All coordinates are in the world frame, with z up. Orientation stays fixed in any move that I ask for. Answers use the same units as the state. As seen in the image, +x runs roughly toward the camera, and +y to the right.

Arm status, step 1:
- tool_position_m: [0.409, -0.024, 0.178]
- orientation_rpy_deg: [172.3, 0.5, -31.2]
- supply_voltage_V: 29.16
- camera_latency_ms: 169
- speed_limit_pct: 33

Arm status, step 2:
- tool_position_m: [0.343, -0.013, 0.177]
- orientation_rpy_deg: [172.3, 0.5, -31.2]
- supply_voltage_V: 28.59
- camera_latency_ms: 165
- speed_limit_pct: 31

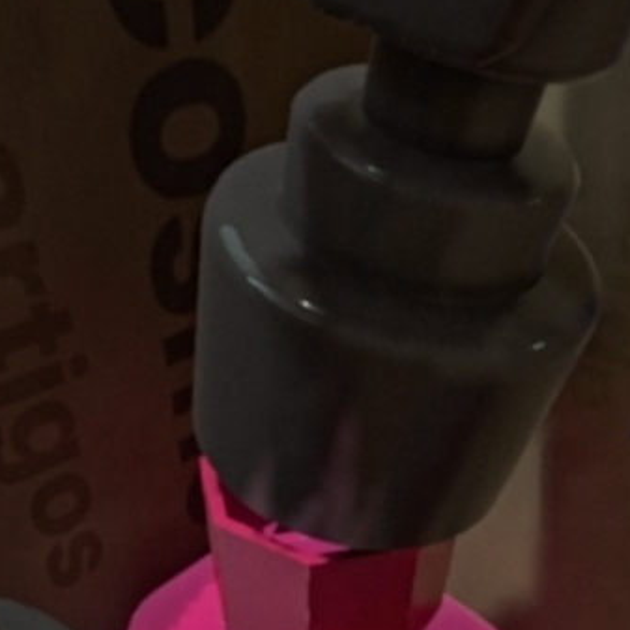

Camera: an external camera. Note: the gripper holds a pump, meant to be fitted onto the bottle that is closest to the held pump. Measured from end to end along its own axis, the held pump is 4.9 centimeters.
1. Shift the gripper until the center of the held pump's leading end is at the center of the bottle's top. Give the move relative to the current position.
[0.004, -0.002, -0.004]
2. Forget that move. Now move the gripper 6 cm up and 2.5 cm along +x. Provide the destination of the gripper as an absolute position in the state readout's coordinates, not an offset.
[0.368, -0.013, 0.237]
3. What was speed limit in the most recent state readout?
31%
